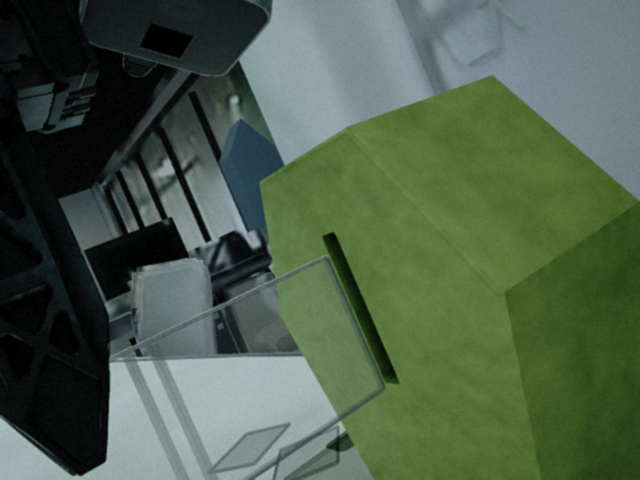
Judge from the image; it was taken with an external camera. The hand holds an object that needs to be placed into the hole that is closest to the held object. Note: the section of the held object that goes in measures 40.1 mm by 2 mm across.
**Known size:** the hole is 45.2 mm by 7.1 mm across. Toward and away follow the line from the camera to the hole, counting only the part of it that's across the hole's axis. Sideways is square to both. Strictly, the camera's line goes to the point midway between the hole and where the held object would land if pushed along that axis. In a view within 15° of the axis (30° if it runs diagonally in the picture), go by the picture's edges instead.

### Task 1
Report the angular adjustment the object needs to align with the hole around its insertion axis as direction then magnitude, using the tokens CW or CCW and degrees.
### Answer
CW 2
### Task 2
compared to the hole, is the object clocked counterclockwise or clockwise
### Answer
counterclockwise
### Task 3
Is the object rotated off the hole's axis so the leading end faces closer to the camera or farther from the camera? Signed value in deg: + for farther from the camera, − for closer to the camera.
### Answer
1
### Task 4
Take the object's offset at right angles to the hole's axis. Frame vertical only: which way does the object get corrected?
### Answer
Toward the top
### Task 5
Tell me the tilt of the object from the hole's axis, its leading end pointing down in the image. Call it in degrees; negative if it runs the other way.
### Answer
1
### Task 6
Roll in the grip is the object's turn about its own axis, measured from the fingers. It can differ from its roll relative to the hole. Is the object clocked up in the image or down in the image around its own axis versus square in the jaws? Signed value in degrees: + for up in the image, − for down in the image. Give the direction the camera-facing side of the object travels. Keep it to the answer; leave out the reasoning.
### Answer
1
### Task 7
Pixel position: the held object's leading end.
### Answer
(355, 322)
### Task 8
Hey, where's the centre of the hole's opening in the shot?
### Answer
(360, 309)
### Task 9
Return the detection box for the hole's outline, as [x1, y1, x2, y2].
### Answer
[321, 231, 400, 384]
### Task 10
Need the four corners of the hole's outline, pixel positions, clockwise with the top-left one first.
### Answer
(321, 236), (334, 231), (400, 384), (385, 382)
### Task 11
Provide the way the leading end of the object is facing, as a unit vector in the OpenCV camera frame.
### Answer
[0.78, -0.35, 0.52]
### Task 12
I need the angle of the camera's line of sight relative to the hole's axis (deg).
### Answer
59°
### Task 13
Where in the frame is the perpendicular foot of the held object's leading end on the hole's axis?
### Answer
(352, 313)
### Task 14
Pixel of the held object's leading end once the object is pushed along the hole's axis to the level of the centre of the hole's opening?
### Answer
(363, 317)
